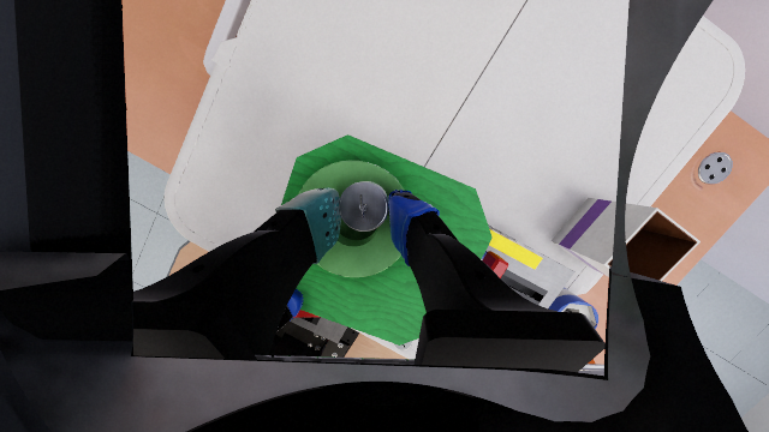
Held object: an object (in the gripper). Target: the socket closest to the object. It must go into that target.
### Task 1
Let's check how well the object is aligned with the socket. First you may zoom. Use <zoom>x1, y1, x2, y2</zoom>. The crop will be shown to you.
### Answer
<zoom>260, 130, 410, 280</zoom>
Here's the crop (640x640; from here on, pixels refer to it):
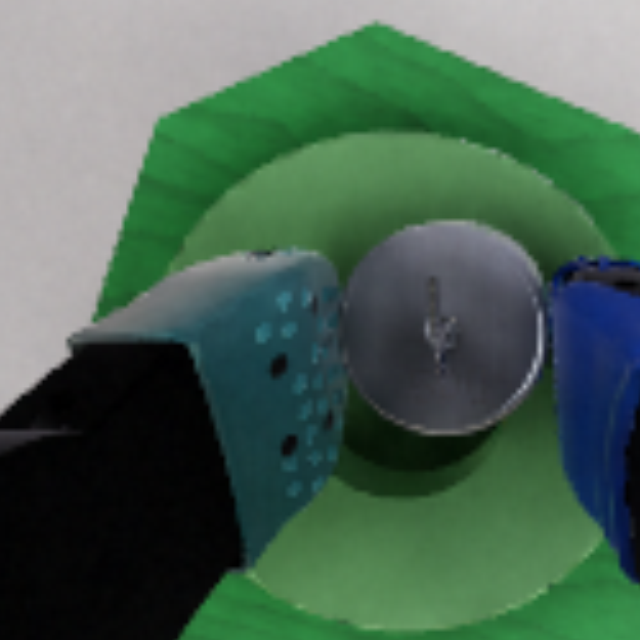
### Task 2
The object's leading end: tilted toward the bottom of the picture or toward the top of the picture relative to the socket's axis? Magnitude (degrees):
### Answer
1° down
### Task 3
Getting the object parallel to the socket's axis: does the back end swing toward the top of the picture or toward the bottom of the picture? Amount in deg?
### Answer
1° down
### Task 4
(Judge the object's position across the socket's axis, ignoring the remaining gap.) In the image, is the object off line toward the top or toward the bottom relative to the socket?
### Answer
Toward the top
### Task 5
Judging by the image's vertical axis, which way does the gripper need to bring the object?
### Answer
Down
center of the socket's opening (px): [398, 394]
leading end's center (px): [455, 316]
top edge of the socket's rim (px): [395, 285]
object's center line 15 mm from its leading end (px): [442, 332]
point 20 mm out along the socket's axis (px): [372, 433]
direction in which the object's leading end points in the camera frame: [0.03, -0.17, 0.98]
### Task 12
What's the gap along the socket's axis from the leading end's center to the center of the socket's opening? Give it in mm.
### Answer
Unclear from this far: about 0 to 12 mm. A closer look would settle it.
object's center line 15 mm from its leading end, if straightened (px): [443, 336]
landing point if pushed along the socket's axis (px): [457, 314]
